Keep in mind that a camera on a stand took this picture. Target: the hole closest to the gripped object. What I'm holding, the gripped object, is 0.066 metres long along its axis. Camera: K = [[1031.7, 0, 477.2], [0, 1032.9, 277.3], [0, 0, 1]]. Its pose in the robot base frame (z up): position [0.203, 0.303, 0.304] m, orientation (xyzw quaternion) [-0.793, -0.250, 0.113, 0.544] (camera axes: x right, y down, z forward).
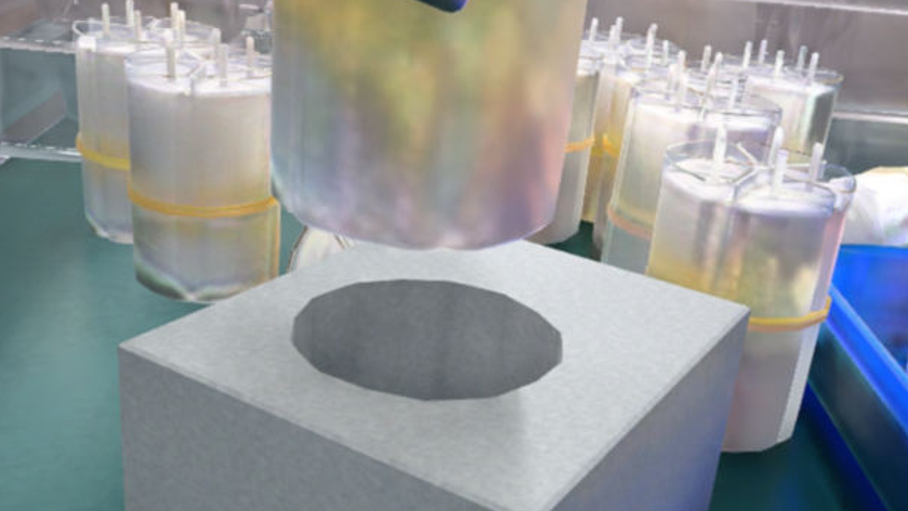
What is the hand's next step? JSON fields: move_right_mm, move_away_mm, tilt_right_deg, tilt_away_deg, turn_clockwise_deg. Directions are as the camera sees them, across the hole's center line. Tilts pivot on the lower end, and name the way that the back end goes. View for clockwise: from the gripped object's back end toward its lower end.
{"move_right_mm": 3.4, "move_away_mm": 9.2, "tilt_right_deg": -1, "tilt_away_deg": 0, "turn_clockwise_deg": 0}
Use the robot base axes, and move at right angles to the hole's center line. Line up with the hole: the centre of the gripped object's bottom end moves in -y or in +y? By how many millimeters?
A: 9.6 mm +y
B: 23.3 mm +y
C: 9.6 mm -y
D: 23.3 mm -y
A
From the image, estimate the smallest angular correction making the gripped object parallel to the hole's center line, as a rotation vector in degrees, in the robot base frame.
[0, 0, 0]
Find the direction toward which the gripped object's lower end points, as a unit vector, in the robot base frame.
[-0.01, -0.01, -1.00]
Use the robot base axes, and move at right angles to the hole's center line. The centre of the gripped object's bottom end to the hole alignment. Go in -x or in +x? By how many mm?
2.1 mm -x
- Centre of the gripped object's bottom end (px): (414,204)
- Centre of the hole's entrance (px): (428,332)
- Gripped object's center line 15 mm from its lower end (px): (423,95)
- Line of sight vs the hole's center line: 64°
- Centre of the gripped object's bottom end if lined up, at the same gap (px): (440,185)
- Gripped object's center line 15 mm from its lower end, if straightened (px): (421,95)
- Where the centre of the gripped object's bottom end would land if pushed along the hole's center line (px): (402,358)
